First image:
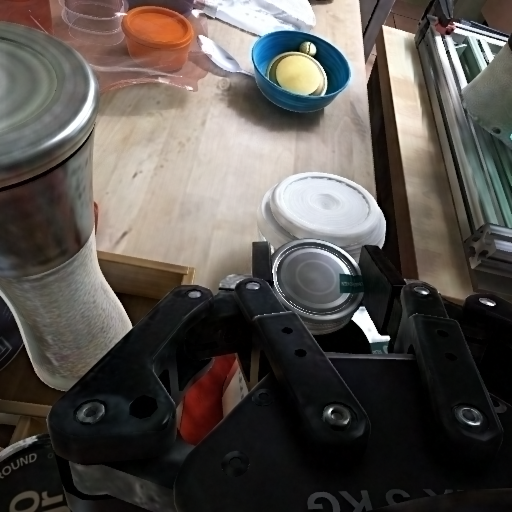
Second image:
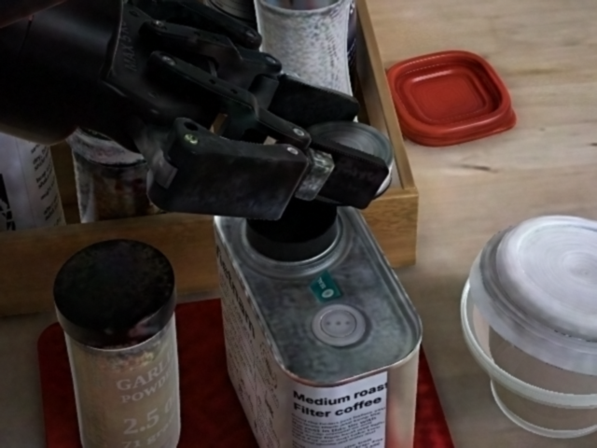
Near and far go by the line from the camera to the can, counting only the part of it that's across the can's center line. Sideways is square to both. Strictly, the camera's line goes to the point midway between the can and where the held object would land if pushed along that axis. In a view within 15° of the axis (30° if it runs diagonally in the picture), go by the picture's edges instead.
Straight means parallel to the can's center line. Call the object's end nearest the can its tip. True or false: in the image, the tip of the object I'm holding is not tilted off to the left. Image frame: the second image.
False
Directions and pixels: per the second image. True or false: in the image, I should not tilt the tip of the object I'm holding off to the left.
True
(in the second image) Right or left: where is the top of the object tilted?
right
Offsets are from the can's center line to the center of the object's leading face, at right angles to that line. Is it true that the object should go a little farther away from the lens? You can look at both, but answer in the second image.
No
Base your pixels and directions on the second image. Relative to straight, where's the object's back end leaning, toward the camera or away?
It's leaning away from the camera.
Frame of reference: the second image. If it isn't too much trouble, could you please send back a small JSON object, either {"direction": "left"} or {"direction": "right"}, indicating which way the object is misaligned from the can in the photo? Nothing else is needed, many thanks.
{"direction": "right"}
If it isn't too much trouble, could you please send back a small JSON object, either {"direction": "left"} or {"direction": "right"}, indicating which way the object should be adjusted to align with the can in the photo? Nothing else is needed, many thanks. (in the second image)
{"direction": "left"}
